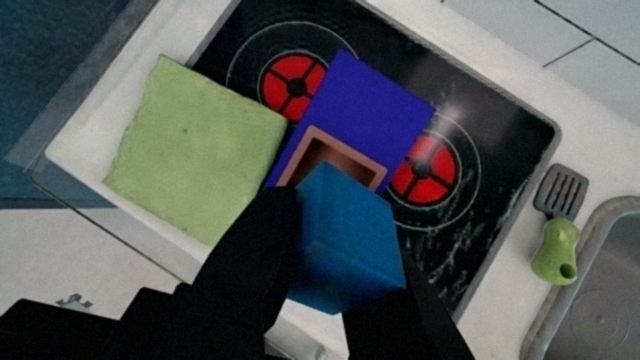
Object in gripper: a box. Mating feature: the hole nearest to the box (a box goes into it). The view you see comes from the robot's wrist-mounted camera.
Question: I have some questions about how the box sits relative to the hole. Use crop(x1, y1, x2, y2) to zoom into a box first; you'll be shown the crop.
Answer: crop(220, 70, 490, 340)
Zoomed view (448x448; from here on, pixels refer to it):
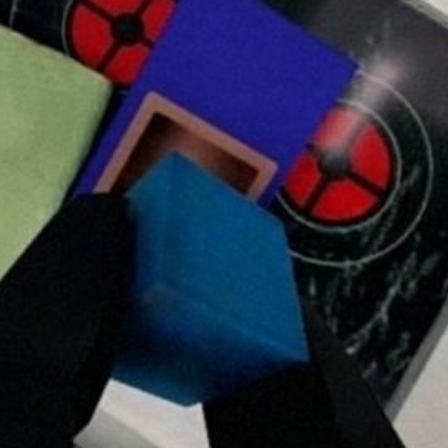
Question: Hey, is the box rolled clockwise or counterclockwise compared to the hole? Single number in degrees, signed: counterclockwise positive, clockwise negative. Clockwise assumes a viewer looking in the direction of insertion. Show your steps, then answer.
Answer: Across its leading end, its midline runs from [126, 190] to [234, 254]
Matched to the hole, that would run from [121, 196] to [241, 249]
So it's rolled about 9° clockwise
Final answer: -9
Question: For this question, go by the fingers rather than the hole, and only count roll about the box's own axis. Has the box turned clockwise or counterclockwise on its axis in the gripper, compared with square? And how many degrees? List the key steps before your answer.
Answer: Across its leading end, its midline runs from [126, 190] to [234, 254]
Square in the fingers, that would run from [121, 196] to [240, 250]
So it's rolled about 8° clockwise
Final answer: clockwise, 8 degrees
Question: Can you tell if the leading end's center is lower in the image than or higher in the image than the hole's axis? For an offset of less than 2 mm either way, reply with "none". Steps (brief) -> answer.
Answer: Leading end at [184, 224], hole at [177, 193]
Gap along the axis ≈ 25.7 mm
Pushed straight in, it lands at [179, 194]
Its miss has a component of 0.8 px down in the image
Scale that way ≈ 3.46 px/mm
Offset = 0.8 / 3.46 = 0.2 mm
Final answer: none
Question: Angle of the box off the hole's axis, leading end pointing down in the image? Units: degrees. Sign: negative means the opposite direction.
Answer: -29
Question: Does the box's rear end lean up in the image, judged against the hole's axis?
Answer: no
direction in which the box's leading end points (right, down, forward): [0.08, -0.67, 0.74]
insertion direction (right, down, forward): [-0.01, -0.22, 0.98]
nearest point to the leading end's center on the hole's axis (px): [181, 223]
